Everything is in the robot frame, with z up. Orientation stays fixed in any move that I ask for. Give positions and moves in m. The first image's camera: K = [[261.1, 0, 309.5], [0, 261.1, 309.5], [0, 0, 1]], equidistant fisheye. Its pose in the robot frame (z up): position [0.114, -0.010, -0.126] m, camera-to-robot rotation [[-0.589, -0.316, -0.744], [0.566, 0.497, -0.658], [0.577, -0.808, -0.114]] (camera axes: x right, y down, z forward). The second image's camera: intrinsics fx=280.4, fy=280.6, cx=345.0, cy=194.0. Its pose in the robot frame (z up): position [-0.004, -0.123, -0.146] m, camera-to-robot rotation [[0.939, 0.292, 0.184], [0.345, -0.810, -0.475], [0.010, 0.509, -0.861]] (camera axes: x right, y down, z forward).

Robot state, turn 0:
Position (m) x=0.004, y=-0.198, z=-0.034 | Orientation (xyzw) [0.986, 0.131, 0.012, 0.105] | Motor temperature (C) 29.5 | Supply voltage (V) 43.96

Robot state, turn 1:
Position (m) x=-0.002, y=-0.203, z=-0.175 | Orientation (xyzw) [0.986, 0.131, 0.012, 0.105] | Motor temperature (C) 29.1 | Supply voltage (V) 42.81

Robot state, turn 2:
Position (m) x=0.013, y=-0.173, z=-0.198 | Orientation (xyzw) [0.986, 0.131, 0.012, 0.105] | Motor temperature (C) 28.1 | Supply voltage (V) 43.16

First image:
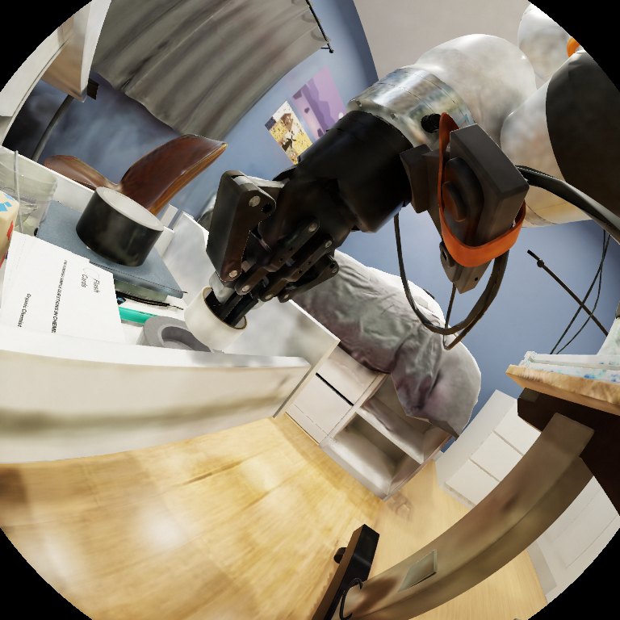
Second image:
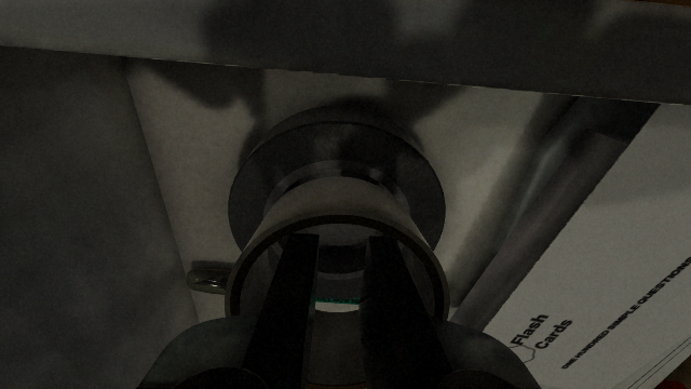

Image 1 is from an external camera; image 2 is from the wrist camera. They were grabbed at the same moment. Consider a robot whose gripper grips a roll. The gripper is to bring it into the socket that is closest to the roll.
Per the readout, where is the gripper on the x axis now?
0.013
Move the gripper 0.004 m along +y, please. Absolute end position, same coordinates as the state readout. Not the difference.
x=0.013, y=-0.169, z=-0.198
